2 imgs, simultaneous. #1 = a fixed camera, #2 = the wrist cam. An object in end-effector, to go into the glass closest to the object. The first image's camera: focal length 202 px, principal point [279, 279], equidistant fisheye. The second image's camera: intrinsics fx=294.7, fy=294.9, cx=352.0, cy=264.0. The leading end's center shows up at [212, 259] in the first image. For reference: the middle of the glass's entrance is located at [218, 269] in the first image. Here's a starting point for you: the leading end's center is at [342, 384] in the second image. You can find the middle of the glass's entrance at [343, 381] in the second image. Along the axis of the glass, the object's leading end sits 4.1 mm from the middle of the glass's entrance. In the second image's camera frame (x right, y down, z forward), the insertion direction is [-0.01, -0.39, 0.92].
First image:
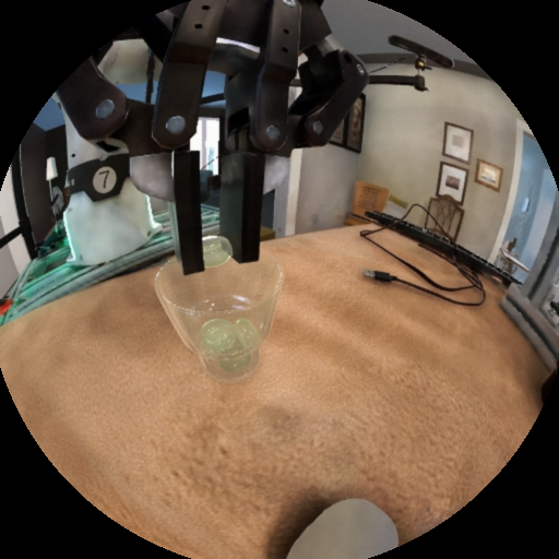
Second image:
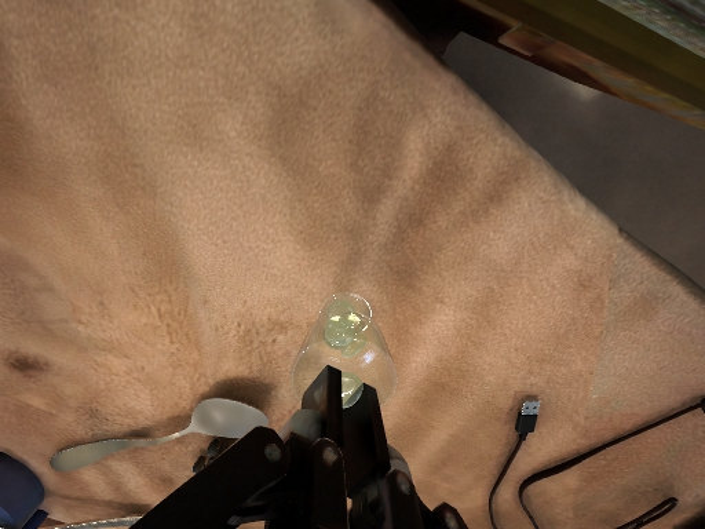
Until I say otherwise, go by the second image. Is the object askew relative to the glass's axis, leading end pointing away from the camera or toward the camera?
away

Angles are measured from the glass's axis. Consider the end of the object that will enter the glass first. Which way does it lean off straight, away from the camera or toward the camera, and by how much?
Away from the camera, 4°

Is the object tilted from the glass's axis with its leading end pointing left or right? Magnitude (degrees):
left, 1 deg

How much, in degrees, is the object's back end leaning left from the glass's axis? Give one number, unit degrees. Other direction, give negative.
-1

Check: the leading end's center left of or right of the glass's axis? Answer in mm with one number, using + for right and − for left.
-0.5

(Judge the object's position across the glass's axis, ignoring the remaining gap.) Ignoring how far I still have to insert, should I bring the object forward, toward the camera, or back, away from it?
I should bring it back.

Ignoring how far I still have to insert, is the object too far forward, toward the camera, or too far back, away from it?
It's too far forward.
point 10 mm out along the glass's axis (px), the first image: [216, 246]
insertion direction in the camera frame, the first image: [-0.08, 0.84, 0.54]
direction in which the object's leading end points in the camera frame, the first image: [-0.02, 0.87, 0.50]
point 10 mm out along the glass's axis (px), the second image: [343, 398]
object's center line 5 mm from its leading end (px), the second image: [342, 392]
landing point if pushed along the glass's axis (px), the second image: [342, 377]
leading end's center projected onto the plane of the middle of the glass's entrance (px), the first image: [213, 268]

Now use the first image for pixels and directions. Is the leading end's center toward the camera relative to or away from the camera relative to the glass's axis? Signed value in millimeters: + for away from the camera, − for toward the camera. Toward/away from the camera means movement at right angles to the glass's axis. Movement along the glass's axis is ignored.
1.1

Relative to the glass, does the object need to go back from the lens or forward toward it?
Forward toward the lens, 1.1 mm.
